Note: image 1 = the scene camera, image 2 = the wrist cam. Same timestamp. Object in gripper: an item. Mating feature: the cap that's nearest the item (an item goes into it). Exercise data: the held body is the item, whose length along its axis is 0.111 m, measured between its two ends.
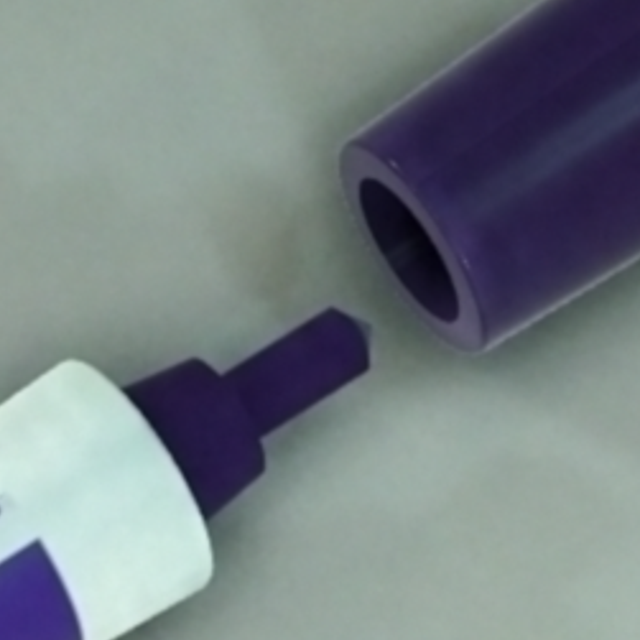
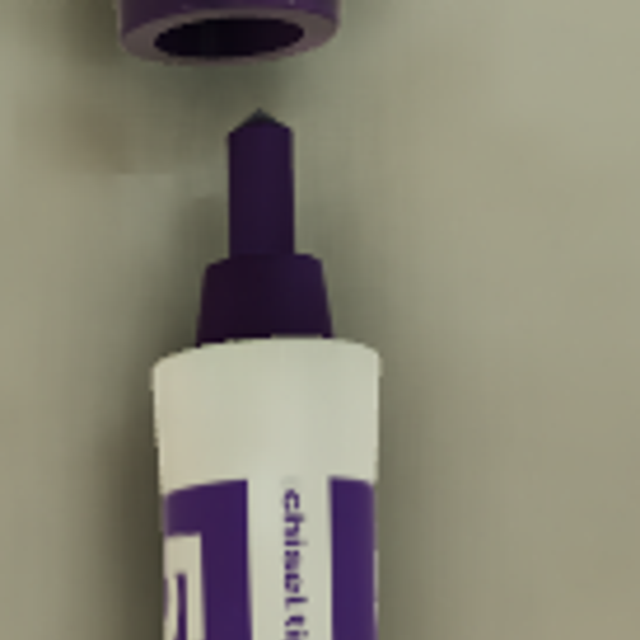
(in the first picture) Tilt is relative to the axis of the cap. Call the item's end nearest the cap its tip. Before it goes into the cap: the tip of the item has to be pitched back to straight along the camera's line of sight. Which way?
Toward the lens
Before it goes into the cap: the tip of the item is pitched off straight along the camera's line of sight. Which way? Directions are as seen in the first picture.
Away from the lens
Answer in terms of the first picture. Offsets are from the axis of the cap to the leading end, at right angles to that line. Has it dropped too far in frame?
Yes
